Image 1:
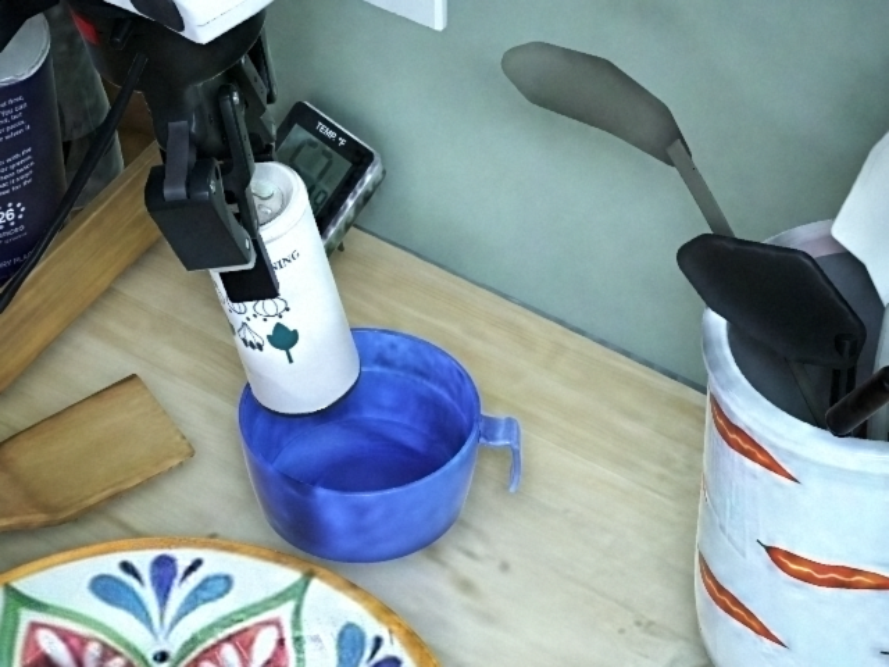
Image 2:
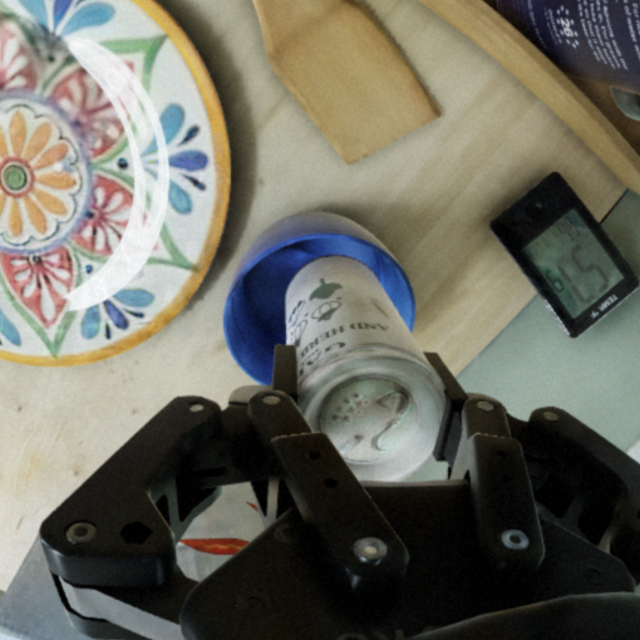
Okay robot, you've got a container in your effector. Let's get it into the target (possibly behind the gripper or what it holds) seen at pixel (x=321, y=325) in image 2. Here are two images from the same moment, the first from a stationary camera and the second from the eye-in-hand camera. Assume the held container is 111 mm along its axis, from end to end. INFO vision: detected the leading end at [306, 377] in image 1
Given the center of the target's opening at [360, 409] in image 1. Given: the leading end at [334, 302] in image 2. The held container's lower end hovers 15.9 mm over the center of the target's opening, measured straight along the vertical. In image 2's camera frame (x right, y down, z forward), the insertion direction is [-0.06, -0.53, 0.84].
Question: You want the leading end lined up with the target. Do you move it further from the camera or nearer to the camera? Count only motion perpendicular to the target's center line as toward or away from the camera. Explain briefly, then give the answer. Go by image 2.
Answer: Image 2: leading end at [334, 302], target at [321, 325]
Image 1: leading end at [306, 377], target at [360, 409]
Let g be the gap along the axis, d the offset away from image 2's camera, and s the offset to the right in image 2
s ≈ 9.5 mm
In image 2 it looks -9.5 mm out along the axis: 0.56 g + 0.83 d - 0.03 s = -9.5
In image 1 it looks -23.2 mm across the axis (right is positive): 0.98 d - 0.18 s = -23.2
Solving: g = 16.0 mm, d = -21.9 mm
So: Further
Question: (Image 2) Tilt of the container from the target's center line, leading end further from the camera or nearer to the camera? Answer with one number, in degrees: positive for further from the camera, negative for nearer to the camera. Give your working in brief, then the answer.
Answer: Leading end at [334, 302]
50 mm back along its center line: [346, 345]
If it were straight, that would be at [351, 364]
The difference has a component of 18.6 px nearer to the camera
At about 1.92 px/mm, that's 18.6 / 1.92 = 9.7 mm
Its tail end leans asin(9.7 / 50) = 11° that way, so its leading end points further from the camera
So: 11
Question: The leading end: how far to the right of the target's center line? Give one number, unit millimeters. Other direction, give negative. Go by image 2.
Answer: 9.5
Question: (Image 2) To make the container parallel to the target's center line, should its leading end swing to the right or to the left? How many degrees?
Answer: 0°
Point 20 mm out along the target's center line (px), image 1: [358, 376]
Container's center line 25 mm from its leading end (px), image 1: [293, 338]
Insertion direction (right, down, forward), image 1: [0.01, 0.73, 0.68]
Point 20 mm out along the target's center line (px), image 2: [325, 346]
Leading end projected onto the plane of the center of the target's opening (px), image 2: [330, 287]
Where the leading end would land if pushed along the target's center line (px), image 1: [307, 402]
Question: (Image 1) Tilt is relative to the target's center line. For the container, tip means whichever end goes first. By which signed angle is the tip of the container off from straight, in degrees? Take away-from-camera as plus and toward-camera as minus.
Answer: +2°
